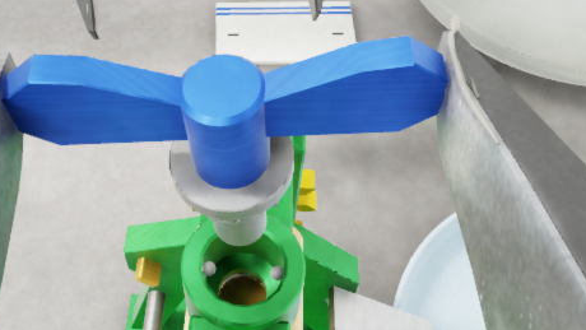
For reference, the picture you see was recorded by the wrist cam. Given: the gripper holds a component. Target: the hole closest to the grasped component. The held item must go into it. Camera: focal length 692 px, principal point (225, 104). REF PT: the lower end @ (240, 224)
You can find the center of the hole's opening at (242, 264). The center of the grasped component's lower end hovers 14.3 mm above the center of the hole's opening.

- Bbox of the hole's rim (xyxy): [201, 226, 284, 304]
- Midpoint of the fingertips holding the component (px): (223, 60)
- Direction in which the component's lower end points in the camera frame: [0.08, 0.58, 0.81]
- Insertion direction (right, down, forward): [0.01, 0.60, 0.80]
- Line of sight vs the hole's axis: 24°
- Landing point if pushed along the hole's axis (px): (239, 251)
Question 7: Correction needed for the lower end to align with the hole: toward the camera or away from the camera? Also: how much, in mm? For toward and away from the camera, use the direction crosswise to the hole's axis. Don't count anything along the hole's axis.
Toward, 3 mm
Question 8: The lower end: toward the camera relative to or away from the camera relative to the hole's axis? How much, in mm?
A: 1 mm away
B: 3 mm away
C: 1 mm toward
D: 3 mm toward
B
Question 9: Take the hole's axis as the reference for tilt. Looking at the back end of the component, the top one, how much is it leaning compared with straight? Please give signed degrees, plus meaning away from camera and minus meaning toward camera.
-2°
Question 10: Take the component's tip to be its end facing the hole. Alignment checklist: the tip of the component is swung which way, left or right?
right
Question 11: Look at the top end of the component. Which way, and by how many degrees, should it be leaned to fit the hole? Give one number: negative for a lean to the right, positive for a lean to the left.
-4°
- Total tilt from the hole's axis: 4°
